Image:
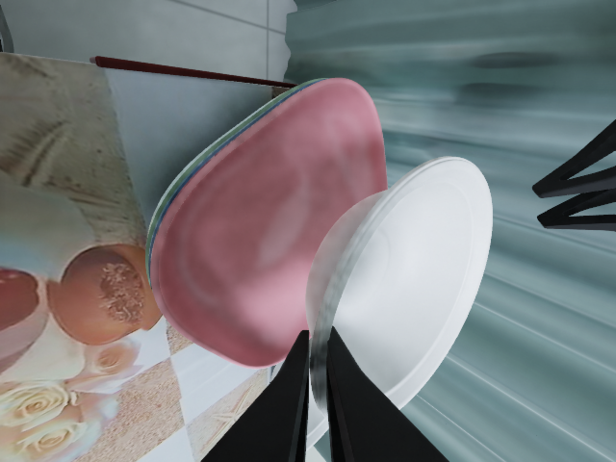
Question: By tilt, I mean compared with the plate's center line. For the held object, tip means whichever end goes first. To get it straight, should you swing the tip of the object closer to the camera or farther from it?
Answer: closer

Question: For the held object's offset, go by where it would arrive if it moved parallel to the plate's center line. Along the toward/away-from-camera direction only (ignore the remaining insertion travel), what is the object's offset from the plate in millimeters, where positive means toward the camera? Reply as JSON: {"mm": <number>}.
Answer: {"mm": -31.9}

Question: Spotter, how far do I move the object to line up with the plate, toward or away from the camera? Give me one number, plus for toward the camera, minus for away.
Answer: +31.9 mm

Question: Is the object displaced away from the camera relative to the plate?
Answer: Yes
